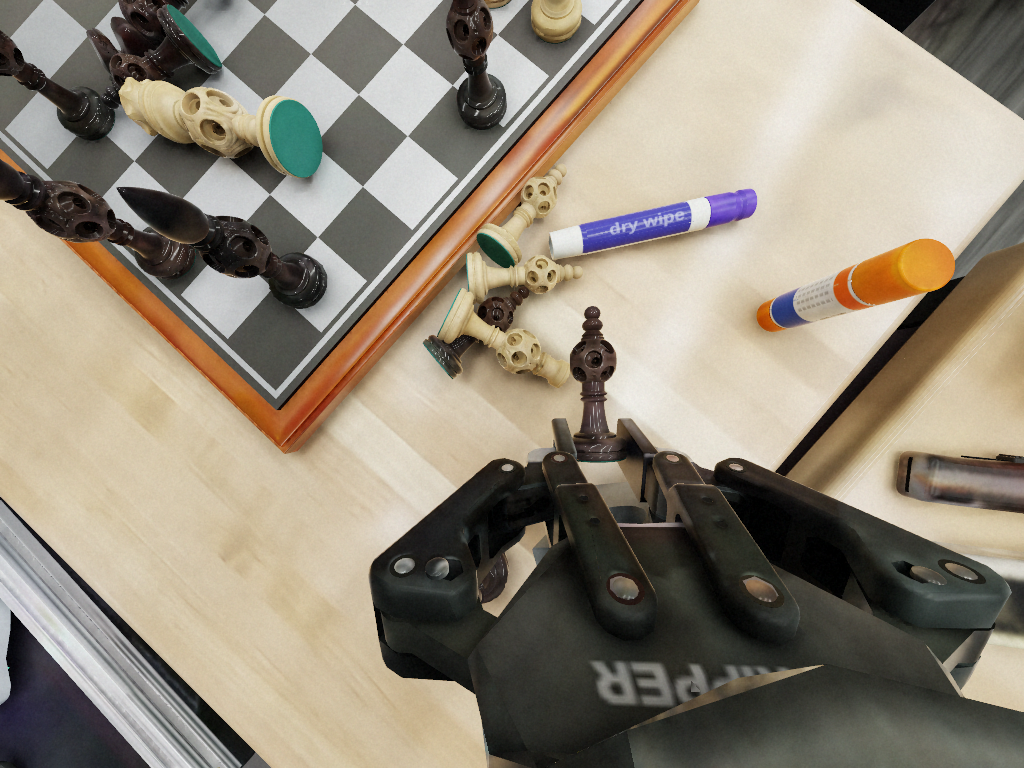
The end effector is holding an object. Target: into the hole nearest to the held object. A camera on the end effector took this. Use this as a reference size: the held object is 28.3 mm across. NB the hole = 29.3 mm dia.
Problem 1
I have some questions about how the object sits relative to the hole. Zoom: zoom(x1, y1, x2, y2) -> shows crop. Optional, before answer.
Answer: zoom(420, 220, 740, 540)
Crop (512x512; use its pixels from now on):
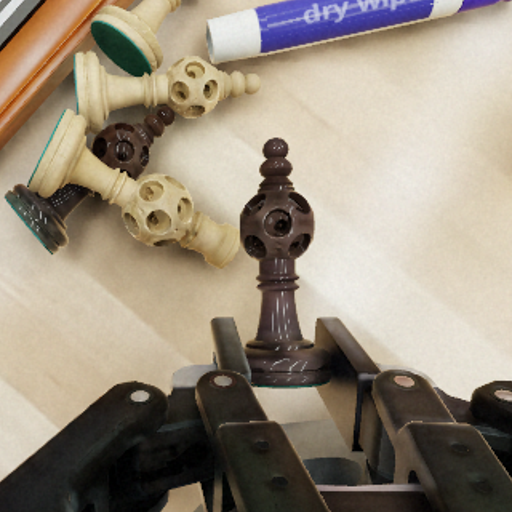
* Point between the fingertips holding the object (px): (273, 344)
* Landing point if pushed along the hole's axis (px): (306, 471)
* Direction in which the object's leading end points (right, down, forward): [0.02, 1.00, -0.04]
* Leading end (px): (279, 379)
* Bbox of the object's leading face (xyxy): [230, 371, 332, 388]
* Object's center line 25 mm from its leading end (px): (276, 291)
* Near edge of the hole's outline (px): (313, 502)

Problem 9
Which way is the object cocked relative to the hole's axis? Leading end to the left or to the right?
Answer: Left

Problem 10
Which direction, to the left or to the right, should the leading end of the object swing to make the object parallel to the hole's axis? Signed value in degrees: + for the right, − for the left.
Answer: 14

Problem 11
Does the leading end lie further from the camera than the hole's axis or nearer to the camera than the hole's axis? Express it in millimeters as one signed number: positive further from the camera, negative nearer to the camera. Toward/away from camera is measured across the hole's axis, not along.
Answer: 5.4

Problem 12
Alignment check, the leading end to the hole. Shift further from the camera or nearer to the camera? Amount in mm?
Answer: Nearer, 5.4 mm

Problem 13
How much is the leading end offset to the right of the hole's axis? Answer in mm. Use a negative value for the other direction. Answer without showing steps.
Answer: 0.6
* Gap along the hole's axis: 26.6 mm
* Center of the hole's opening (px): (306, 479)
